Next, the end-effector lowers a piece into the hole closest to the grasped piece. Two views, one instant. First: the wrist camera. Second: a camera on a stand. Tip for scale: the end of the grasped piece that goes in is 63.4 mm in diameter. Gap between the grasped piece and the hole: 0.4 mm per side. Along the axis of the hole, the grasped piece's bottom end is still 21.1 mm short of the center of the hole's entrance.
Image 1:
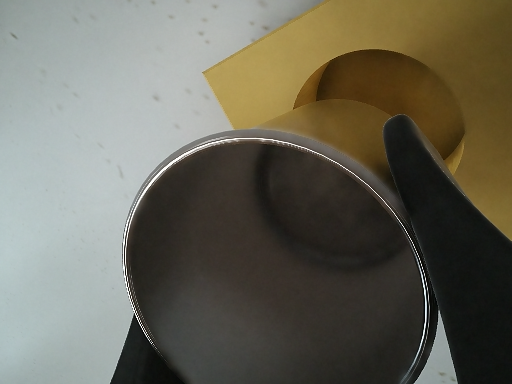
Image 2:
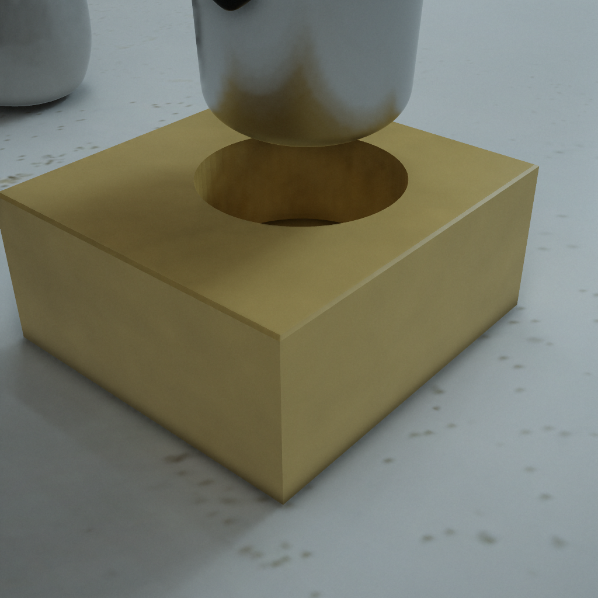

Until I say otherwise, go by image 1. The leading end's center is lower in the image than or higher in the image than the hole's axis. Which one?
lower
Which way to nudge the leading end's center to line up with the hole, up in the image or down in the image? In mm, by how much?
up, 11.8 mm
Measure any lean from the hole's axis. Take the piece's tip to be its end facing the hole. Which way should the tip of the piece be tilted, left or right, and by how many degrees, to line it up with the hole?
Right, 3 degrees
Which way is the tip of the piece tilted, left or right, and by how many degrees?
Left, 3 degrees
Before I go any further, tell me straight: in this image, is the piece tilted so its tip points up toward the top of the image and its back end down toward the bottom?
No
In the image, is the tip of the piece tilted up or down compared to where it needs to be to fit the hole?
down
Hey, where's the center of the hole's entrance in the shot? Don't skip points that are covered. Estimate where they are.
(371, 136)
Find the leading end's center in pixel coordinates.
(338, 186)
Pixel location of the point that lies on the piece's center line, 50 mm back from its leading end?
(300, 240)
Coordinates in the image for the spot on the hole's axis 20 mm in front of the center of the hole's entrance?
(358, 158)
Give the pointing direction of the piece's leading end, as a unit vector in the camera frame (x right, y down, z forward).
[0.35, -0.29, 0.89]
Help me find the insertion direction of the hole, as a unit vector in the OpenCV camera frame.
[0.41, -0.45, 0.79]
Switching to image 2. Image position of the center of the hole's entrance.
(300, 175)
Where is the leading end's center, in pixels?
(306, 92)
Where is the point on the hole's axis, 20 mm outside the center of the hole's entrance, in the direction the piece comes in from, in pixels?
(300, 111)
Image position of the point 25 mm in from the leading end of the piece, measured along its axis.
(307, 13)
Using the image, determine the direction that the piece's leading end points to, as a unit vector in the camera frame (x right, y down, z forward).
[0.00, 0.71, 0.70]
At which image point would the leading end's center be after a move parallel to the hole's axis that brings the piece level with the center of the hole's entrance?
(306, 157)
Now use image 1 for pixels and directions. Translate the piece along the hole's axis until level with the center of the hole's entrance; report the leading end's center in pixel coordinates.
(353, 162)
